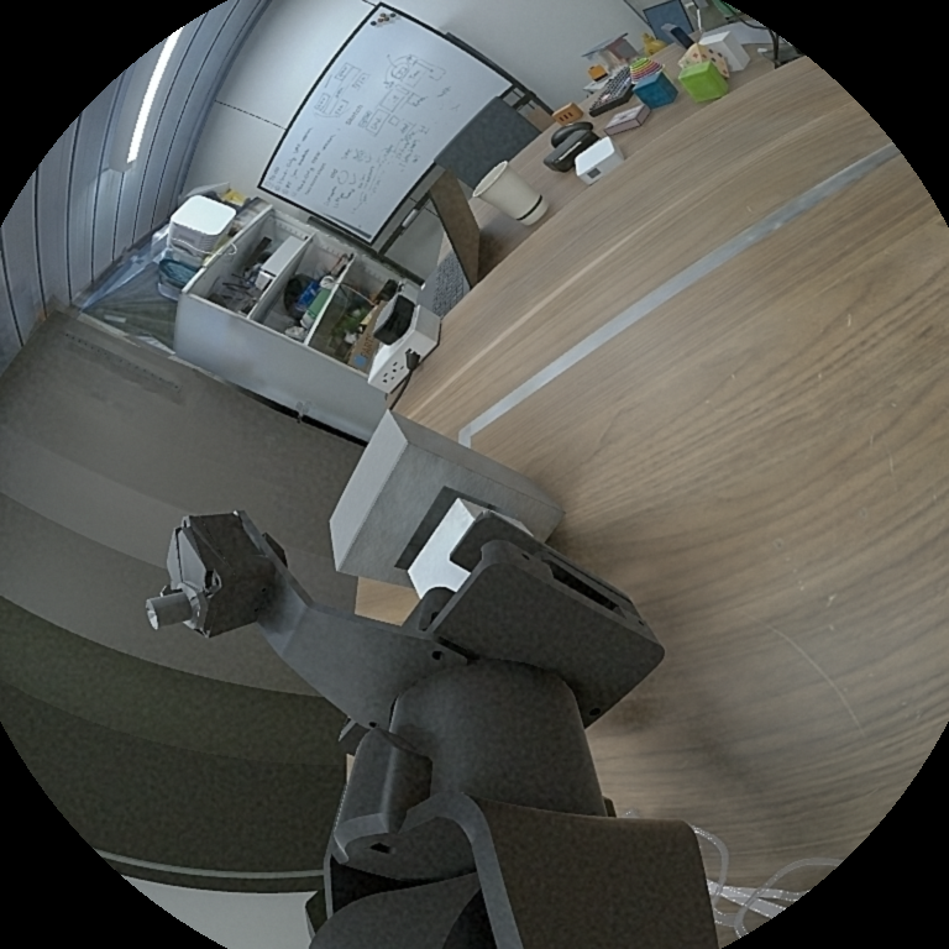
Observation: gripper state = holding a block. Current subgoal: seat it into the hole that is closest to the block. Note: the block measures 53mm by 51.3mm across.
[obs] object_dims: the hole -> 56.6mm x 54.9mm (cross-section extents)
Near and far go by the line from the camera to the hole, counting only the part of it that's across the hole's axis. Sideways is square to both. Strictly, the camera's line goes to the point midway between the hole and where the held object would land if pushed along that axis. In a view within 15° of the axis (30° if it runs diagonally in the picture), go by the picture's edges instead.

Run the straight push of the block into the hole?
Not yet. Tilt the block's rear end 3.5 deg closer to the camera, pivoting on its leading end. Move the block 3 mm left and 5 mm closer to the camera. Then slide it straight in.
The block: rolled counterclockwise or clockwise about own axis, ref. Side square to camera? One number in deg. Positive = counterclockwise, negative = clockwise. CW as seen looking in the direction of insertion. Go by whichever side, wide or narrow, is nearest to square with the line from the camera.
+29.6
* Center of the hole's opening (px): [457, 540]
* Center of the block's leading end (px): [465, 545]
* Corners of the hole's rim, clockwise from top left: [443, 485], [517, 514], [468, 584], [393, 567]
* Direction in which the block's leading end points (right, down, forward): [-0.43, -0.49, 0.76]
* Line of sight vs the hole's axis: 43.8 deg
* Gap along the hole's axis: 2 mm
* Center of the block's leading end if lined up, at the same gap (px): [458, 542]
